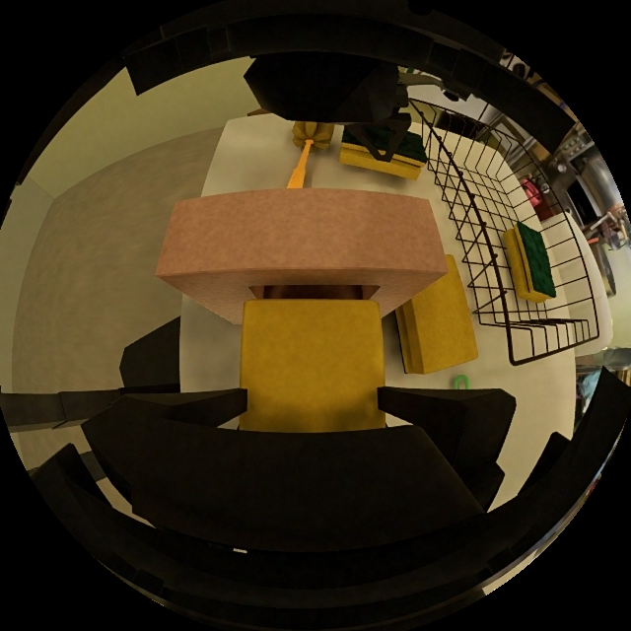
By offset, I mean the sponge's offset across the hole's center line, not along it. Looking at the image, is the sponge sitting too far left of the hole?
Yes
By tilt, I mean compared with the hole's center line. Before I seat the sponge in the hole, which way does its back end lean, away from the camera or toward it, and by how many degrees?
Toward the camera, by 4 degrees.
